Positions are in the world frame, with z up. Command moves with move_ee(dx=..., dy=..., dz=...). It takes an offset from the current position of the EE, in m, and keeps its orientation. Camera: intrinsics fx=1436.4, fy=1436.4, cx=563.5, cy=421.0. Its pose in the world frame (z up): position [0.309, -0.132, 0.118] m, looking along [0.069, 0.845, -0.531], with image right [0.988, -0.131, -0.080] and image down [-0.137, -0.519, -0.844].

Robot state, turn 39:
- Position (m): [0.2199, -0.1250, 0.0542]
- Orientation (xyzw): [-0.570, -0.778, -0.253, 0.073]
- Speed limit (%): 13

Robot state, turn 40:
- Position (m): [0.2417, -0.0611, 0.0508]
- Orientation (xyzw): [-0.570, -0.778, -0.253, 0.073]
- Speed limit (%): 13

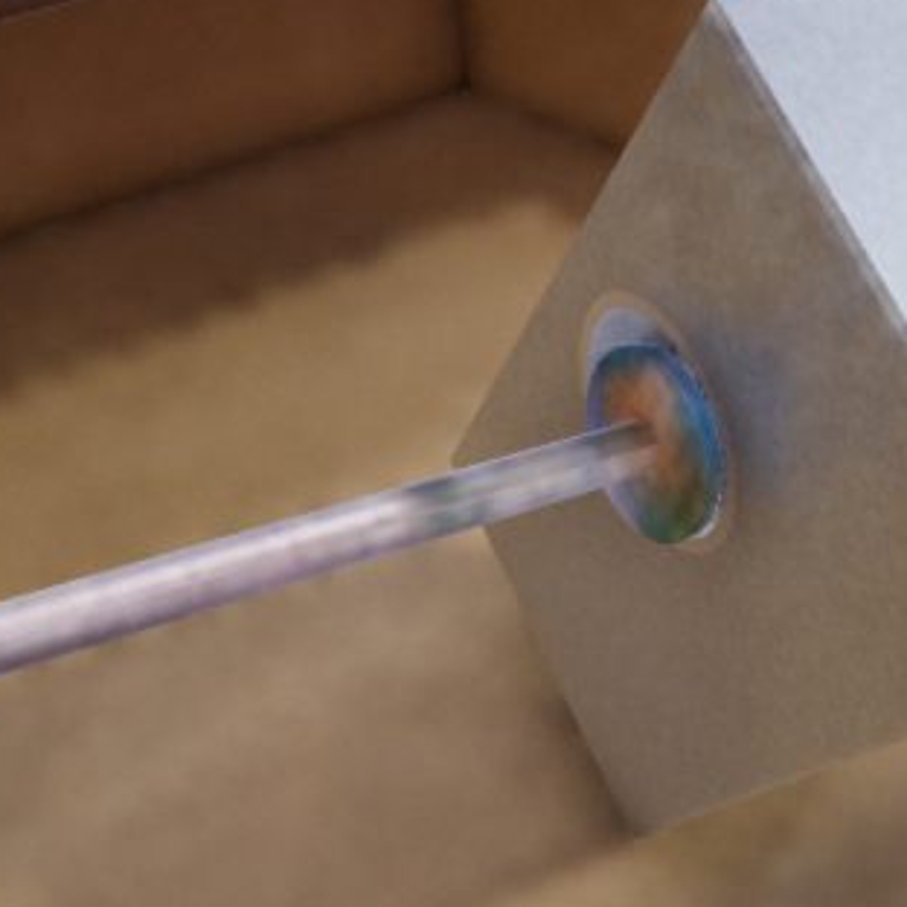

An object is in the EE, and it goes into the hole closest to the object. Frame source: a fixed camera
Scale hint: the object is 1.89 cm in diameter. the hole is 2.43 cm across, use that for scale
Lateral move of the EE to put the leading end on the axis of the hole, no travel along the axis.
move_ee(dx=-0.0035, dy=0.0081, dz=-0.0046)
